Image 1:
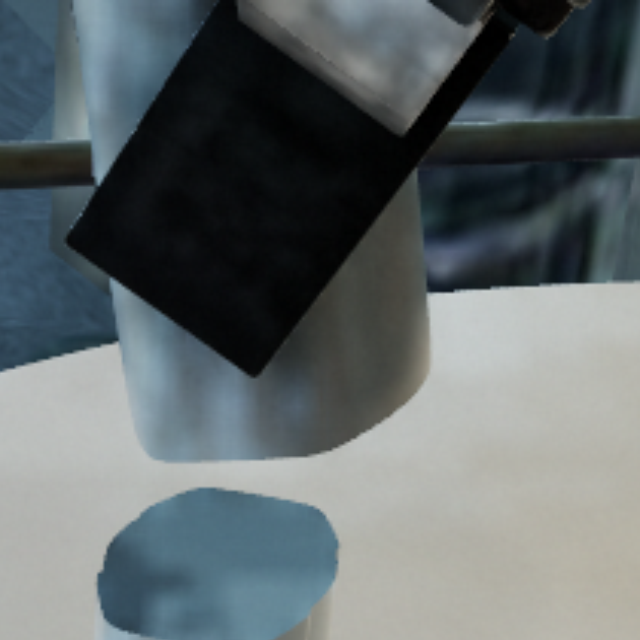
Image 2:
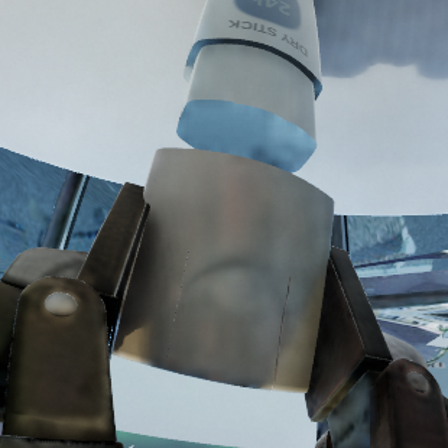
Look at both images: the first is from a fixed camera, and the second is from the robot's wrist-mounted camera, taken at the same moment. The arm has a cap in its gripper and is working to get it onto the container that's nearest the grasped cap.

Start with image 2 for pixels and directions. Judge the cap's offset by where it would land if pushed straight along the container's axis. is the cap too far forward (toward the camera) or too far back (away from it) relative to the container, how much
too far forward, 5 mm
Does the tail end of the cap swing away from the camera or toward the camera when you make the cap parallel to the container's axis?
Toward
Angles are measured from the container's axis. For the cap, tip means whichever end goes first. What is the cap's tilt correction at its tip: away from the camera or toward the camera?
The tip needs 11.3° away from the camera.
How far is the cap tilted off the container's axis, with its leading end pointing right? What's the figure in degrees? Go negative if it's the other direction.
+4.6
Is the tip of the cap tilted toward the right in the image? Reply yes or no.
yes
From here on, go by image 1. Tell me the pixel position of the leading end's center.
x=284, y=385
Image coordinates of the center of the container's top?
x=221, y=559
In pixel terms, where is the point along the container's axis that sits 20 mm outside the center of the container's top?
x=236, y=389
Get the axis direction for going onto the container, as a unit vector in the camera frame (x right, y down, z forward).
[-0.06, 0.88, 0.48]
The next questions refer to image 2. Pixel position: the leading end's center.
x=241, y=187
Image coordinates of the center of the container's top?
x=246, y=139
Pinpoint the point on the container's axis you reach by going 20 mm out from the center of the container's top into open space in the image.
x=240, y=196
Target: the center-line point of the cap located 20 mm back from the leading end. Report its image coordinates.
x=225, y=266
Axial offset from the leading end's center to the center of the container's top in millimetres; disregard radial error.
21 mm
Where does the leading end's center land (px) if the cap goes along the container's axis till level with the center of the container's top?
x=247, y=127
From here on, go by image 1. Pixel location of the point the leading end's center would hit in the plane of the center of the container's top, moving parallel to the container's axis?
x=267, y=561
